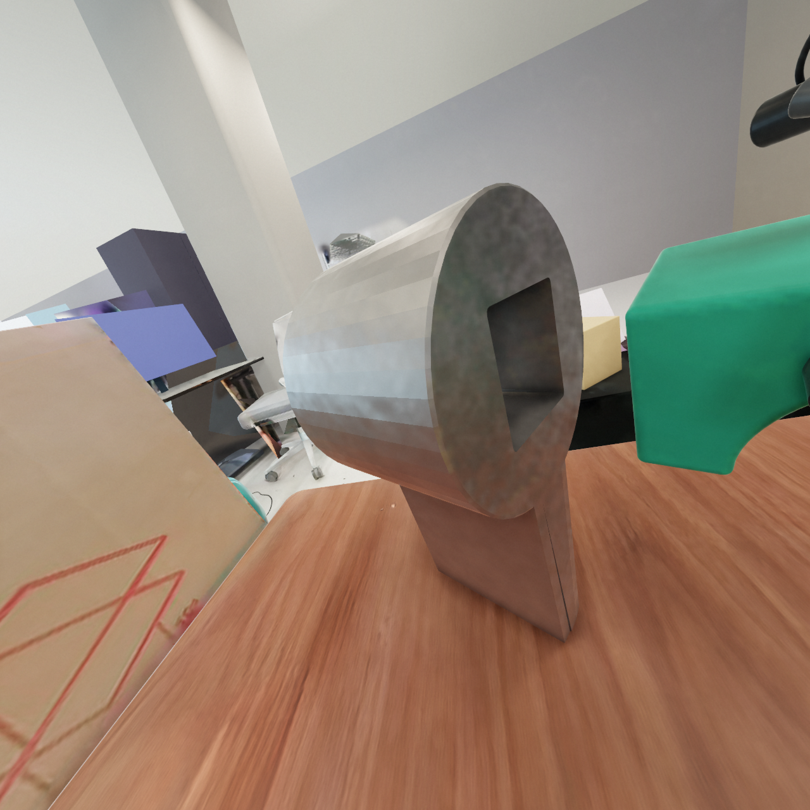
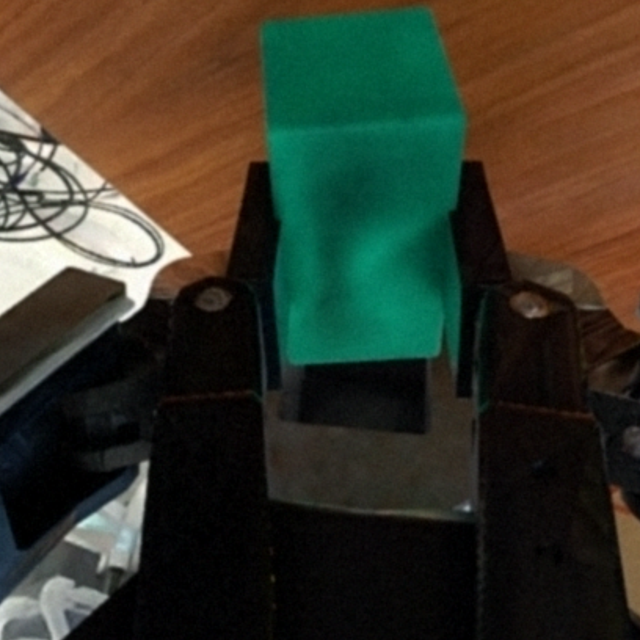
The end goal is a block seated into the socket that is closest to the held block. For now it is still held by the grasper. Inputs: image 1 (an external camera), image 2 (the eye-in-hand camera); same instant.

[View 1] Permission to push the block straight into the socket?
Not yet. Turn the block 10° clockwise, as seen from its tail end. Then slide it straight in.

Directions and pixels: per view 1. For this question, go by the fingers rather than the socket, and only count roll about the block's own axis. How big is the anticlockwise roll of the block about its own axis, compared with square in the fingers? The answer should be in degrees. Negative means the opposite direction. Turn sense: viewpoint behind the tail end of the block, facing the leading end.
6
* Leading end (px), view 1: [648, 354]
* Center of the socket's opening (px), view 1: [533, 360]
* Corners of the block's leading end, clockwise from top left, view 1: [660, 247], [664, 379], [635, 464], [622, 312]
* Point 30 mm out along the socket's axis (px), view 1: [709, 351]
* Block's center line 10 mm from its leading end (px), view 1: [724, 350]
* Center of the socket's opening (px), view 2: [356, 360]
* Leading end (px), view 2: [355, 300]
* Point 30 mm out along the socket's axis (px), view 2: [354, 274]
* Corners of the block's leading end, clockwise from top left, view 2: [281, 249], [414, 240], [440, 359], [288, 367]
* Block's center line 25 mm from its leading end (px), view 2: [355, 216]
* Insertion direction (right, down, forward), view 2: [0.13, 0.73, 0.67]
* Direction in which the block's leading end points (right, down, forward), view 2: [0.11, 0.73, 0.67]
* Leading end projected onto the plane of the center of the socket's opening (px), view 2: [357, 360]
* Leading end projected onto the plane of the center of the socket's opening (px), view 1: [532, 360]
